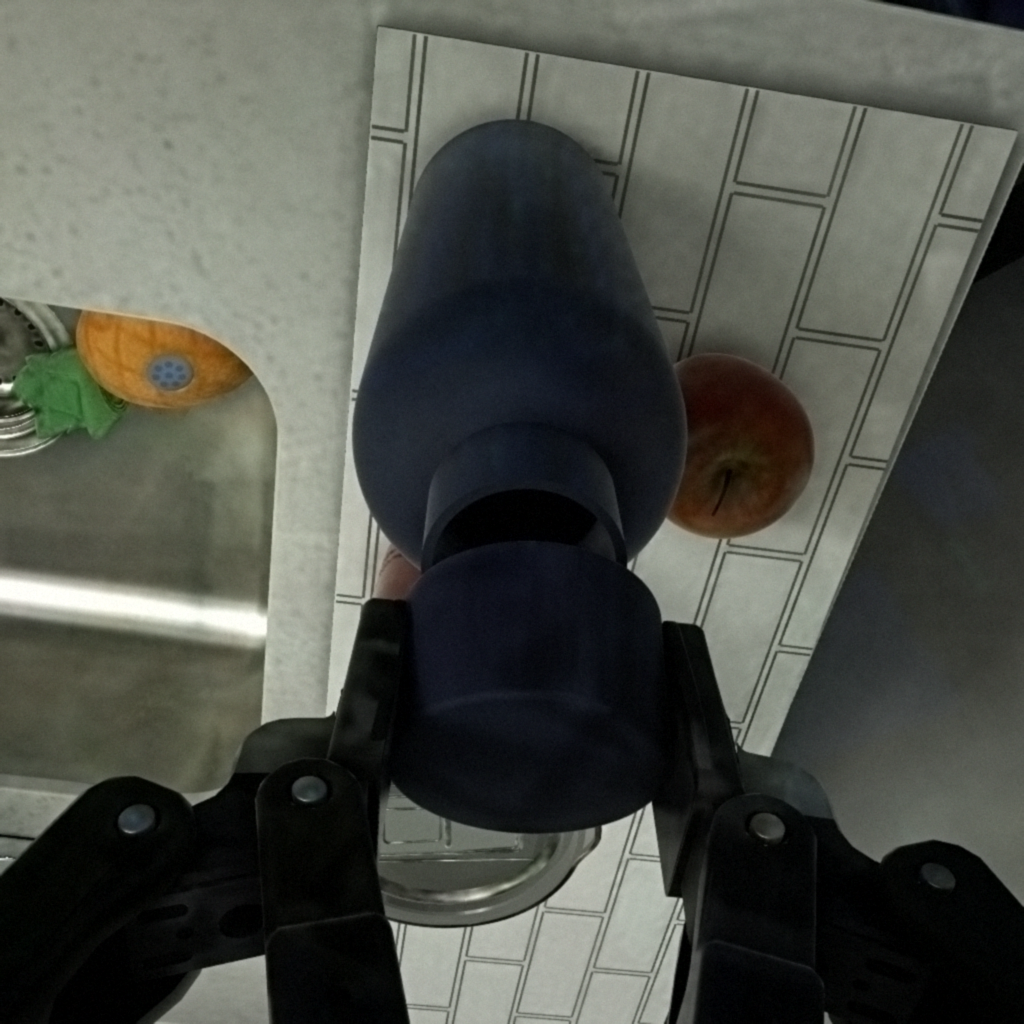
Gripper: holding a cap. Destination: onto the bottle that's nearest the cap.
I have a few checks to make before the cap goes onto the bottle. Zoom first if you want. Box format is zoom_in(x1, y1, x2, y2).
zoom_in(270, 350, 810, 890)
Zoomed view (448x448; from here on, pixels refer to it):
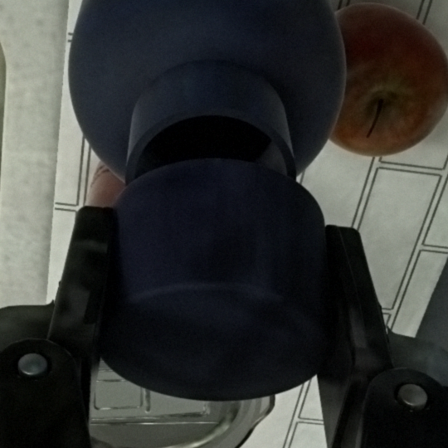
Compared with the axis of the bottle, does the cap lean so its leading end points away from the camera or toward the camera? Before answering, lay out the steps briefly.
If it were straight, the cap would be seen about 38° from end-on
It's seen about 54° from end-on
Its back end leans 54 - 38 = 16° away from the camera, so its leading end points toward the camera
Answer: toward
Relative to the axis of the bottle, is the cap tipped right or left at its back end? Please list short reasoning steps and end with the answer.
Leading end at (216, 225)
20 mm back along its center line: (214, 314)
If it were straight, that would be at (219, 294)
The difference has a component of 6.5 px left
At about 5.56 px/mm, that's 6.5 / 5.56 = 1.2 mm
Its back end leans asin(1.2 / 20) = 3° that way, so its leading end points right
Answer: left
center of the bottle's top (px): (210, 180)
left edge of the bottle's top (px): (124, 184)
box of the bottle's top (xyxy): [125, 107, 296, 247]
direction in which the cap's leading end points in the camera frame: [0.04, -0.74, 0.67]
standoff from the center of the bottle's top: 14.6 mm
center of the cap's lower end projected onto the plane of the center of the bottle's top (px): (214, 182)
